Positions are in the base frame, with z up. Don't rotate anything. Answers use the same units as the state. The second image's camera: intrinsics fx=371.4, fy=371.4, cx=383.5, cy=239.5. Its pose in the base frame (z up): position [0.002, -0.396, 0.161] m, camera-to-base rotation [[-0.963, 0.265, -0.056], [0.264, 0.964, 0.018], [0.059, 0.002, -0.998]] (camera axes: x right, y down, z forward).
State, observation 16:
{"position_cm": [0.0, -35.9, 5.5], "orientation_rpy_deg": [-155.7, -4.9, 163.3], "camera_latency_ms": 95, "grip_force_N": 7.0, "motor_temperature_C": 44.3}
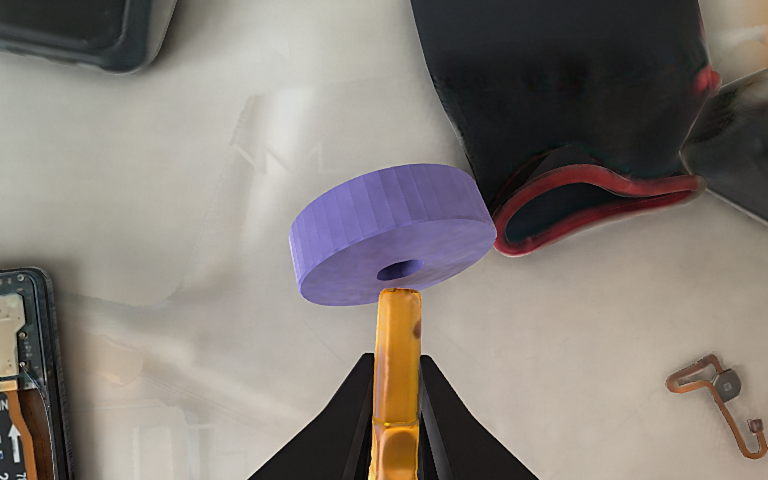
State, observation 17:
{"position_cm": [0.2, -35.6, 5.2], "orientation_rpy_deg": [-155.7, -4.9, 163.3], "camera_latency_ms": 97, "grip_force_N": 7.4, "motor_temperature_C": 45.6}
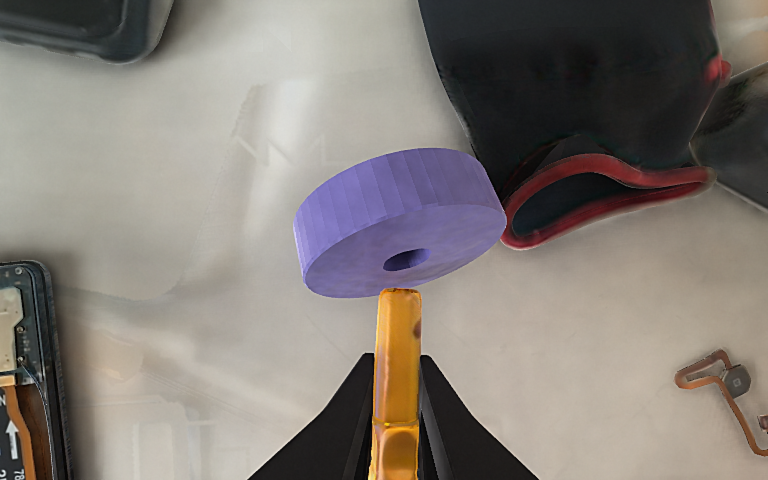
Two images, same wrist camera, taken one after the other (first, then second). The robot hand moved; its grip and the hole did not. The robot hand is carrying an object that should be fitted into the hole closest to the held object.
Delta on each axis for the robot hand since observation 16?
[0.2, 0.3, -0.3]
